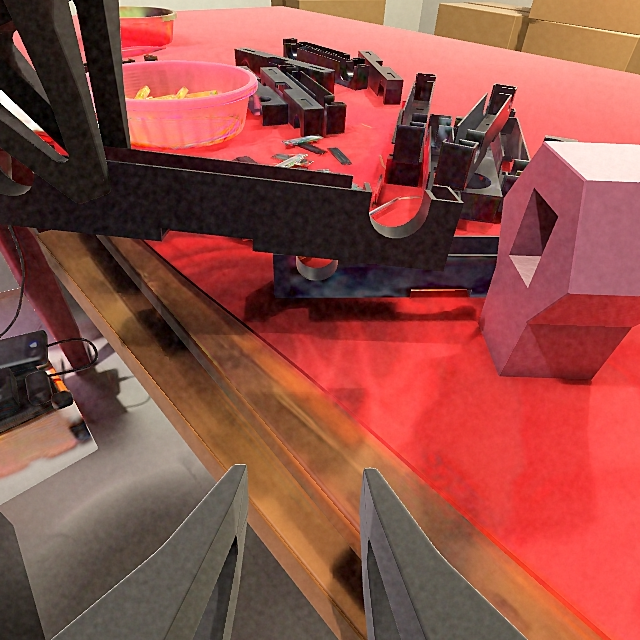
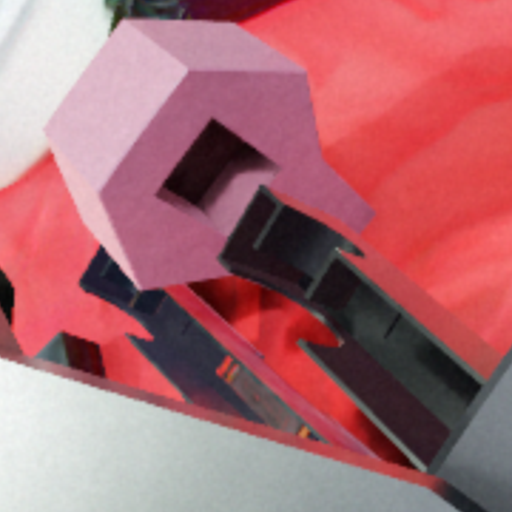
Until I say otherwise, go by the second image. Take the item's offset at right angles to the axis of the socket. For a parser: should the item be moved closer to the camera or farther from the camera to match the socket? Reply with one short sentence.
It should be moved farther from the camera.

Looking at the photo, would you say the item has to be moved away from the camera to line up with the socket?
Yes

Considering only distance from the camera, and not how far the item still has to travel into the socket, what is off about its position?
It is too close to the camera

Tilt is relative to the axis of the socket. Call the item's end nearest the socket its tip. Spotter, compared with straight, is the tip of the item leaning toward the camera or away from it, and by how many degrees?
Away from the camera, 5°

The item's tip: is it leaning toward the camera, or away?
away

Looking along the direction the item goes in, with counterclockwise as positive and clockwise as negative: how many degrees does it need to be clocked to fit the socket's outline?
-8°
